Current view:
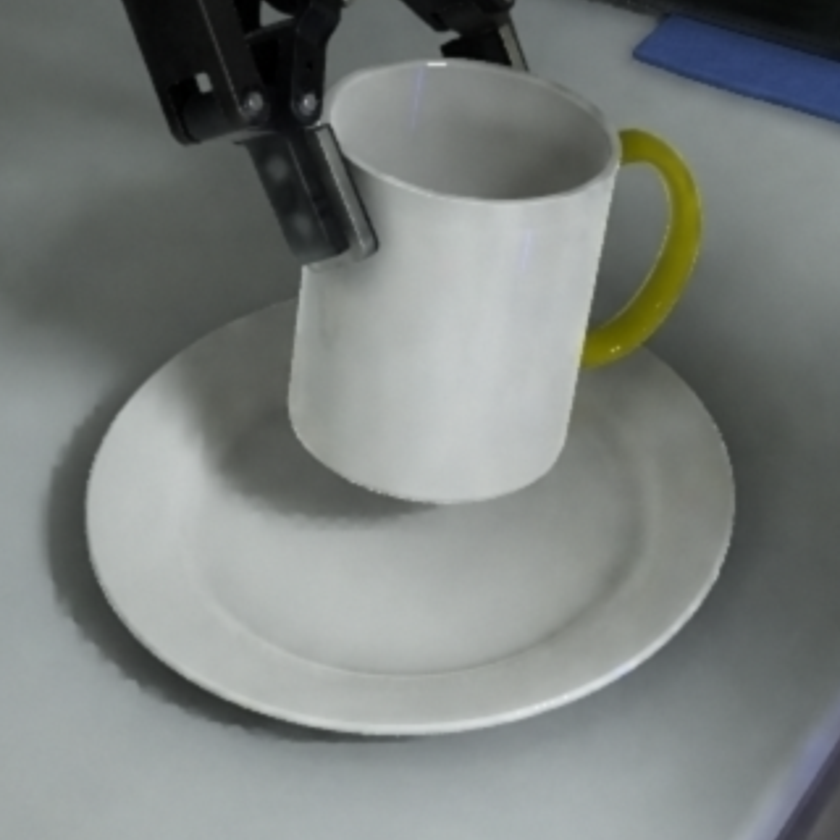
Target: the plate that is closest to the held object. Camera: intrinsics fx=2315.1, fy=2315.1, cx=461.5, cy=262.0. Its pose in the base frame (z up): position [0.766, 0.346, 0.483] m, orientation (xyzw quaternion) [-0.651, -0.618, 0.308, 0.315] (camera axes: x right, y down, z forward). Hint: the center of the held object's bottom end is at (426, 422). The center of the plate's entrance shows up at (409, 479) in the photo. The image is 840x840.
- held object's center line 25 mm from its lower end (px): (436, 351)
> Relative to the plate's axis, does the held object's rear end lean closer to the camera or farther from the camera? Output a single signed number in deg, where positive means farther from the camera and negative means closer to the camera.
6
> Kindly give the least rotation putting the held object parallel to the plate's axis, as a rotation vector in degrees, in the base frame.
[9, 6, 0]
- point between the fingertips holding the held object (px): (452, 240)
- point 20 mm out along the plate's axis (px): (408, 428)
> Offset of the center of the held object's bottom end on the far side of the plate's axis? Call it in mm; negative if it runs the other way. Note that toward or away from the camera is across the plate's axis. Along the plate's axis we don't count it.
8.1
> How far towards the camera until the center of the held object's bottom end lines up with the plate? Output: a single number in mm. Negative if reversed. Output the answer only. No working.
8.1
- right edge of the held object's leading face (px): (559, 434)
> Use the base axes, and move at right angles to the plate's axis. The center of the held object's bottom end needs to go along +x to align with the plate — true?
yes
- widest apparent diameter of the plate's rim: 620 px
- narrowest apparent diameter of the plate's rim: 425 px
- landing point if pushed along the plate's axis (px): (427, 460)
